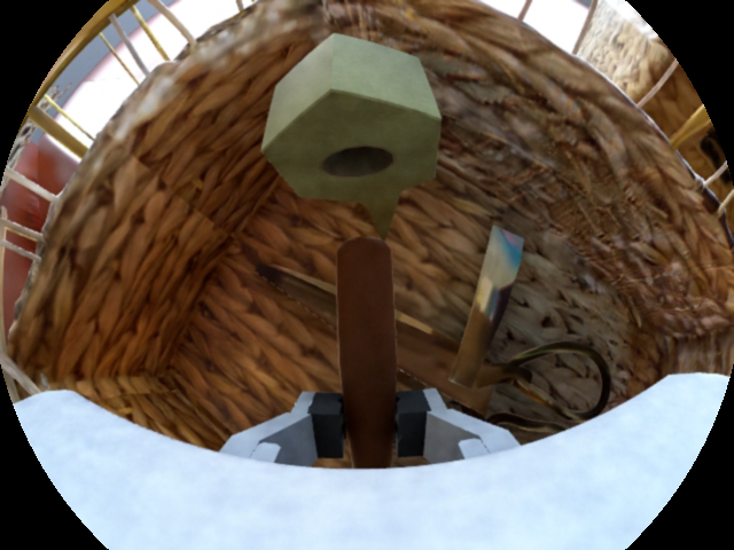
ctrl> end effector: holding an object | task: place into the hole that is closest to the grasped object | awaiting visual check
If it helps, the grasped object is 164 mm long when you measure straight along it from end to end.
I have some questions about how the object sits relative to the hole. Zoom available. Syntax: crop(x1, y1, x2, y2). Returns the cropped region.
crop(150, 130, 570, 550)
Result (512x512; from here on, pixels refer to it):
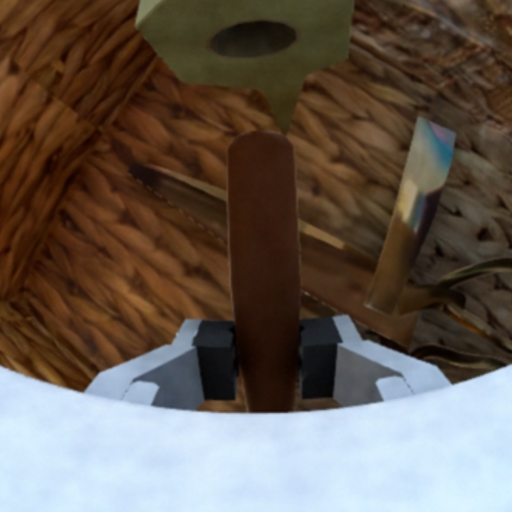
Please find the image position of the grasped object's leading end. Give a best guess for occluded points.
(259, 132)
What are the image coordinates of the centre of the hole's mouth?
(252, 40)
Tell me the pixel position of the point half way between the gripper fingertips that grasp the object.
(267, 338)
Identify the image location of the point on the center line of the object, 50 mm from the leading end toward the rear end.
(266, 323)
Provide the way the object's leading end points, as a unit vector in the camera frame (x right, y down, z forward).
[-0.03, -1.00, -0.04]
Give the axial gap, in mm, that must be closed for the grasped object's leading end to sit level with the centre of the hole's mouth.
24.7 mm
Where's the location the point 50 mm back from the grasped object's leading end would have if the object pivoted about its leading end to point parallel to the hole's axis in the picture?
(273, 343)
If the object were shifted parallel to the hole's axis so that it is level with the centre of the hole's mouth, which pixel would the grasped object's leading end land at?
(253, 49)
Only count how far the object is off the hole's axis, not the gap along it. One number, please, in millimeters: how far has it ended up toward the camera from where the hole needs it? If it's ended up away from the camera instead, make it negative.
-4.3 mm
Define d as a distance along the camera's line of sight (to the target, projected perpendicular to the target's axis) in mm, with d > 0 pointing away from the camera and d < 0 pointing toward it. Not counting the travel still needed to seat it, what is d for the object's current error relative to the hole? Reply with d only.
4.3
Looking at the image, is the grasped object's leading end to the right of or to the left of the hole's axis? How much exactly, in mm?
Right, 0.3 mm
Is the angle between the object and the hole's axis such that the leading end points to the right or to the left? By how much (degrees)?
Right, 2 degrees
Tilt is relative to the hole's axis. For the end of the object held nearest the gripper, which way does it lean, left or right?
left
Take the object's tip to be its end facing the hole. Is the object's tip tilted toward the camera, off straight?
Yes.
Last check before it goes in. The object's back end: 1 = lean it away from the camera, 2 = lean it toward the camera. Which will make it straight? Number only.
2
